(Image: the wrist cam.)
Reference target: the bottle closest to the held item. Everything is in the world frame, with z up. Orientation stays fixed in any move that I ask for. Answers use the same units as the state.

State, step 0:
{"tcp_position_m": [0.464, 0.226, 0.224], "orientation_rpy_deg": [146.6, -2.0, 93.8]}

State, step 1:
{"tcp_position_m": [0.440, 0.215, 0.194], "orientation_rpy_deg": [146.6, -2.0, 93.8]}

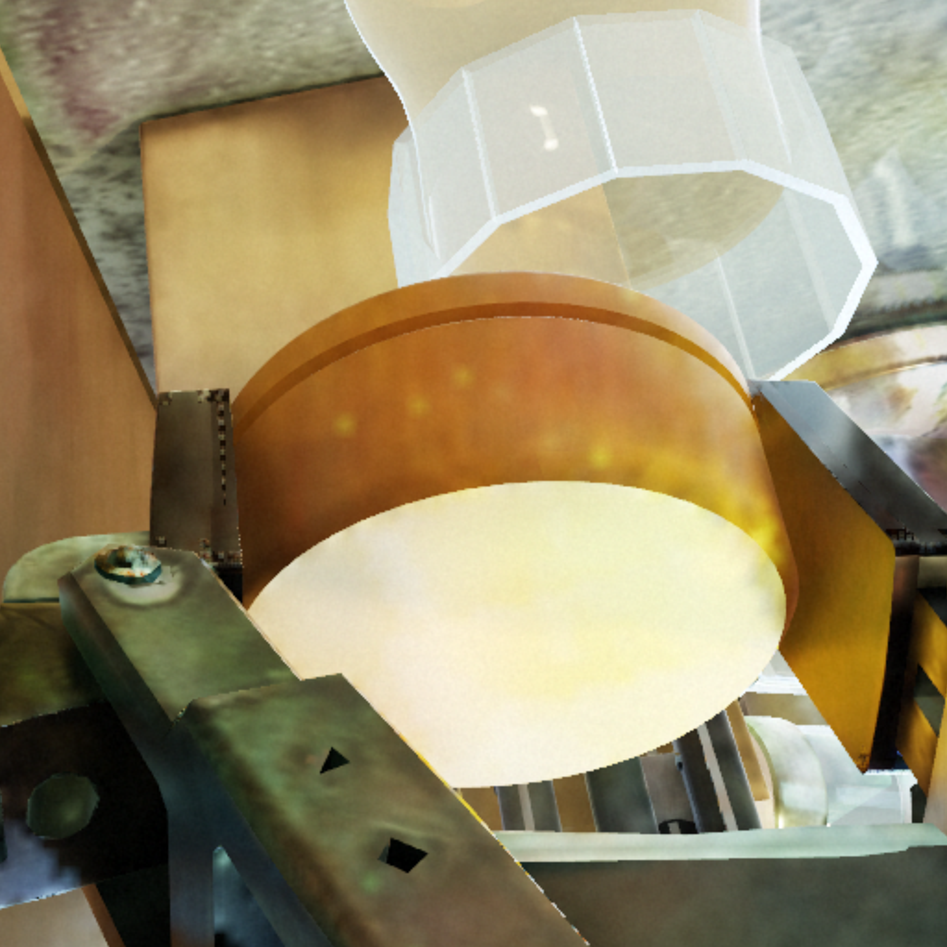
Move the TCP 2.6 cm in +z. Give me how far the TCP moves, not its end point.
[0.000, 0.000, 0.026]
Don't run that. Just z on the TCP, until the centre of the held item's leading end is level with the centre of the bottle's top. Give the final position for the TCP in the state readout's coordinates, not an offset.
[0.440, 0.215, 0.182]
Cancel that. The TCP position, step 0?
[0.464, 0.226, 0.224]
